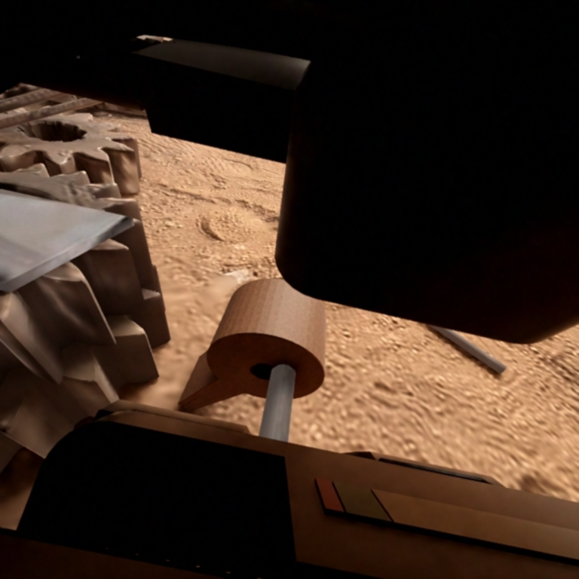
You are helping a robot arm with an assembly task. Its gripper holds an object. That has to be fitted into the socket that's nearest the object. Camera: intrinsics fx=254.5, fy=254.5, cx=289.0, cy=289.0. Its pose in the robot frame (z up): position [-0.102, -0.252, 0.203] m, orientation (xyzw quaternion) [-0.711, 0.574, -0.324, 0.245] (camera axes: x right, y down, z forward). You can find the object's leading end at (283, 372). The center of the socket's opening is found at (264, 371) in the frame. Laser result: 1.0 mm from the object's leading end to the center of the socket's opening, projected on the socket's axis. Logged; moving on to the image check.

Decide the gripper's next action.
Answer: Swing the object's tail end 8° away from the camera, pivoting on its leading end. Shift the object 10 mm left and 5 mm away from the camera. Then push it straight in.
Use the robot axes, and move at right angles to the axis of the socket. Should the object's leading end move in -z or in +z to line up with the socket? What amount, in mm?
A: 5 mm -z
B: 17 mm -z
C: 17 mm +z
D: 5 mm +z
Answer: A
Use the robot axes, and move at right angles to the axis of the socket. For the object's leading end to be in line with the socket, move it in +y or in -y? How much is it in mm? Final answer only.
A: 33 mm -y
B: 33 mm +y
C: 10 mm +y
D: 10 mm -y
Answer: C
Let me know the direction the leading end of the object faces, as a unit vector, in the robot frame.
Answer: [0.99, 0.00, -0.14]
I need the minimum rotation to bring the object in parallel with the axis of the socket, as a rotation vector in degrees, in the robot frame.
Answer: [0, -8, 0]
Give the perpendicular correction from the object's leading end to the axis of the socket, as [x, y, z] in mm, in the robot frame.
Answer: [0.0, 9.6, -5.3]
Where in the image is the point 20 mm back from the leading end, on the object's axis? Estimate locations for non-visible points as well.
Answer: (277, 408)
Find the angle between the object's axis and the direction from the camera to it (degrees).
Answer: 52
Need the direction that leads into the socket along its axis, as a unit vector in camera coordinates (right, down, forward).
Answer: [0.13, -0.66, 0.74]
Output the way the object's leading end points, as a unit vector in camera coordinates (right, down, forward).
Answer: [0.11, -0.55, 0.83]
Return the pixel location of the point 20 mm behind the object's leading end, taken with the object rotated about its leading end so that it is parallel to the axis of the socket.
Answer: (277, 411)
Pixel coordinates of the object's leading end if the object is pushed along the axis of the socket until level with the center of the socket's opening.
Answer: (283, 370)
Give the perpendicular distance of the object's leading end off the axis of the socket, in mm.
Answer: 11
